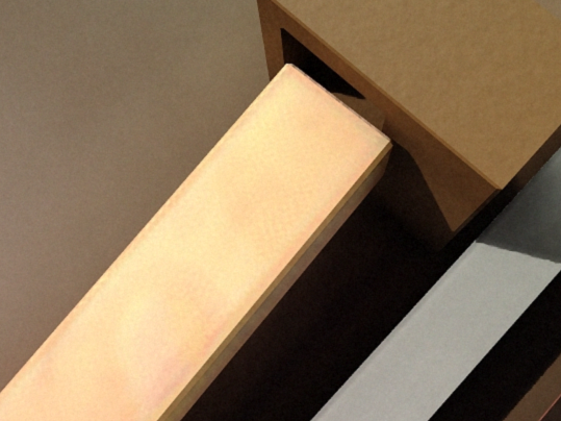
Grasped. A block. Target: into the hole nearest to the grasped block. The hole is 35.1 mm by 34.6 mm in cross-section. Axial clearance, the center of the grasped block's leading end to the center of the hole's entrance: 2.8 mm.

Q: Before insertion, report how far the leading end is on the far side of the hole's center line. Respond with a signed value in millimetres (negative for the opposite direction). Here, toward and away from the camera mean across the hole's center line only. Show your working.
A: Leading end at (339, 120), hole at (330, 96)
Gap along the axis ≈ 2.8 mm
Pushed straight in, it lands at (347, 113)
Its miss has a component of 0.9 px away from the camera
Scale that way ≈ 1.07 px/mm
Offset = 0.9 / 1.07 = 0.8 mm
Answer: 0.8
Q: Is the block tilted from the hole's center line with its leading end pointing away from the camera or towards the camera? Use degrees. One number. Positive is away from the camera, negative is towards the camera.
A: -2
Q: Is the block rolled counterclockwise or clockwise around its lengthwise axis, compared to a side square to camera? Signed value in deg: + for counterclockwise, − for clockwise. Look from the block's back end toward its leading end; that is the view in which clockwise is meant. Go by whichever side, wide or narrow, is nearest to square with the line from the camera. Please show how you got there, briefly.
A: Across its leading end, its midline runs from (291, 83) to (389, 159)
Square to the camera, that would run from (291, 79) to (388, 161)
So it's rolled about 10° counterclockwise
Answer: 10
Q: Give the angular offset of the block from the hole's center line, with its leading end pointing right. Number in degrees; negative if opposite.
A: -4
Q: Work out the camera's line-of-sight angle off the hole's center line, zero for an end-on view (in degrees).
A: 74 deg
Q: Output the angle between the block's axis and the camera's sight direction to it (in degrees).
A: 76 deg
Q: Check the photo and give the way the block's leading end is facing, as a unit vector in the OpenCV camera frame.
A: [0.64, -0.76, 0.12]
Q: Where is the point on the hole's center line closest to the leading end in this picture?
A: (323, 103)
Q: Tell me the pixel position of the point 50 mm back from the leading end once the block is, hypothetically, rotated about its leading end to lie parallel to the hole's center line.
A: (208, 257)
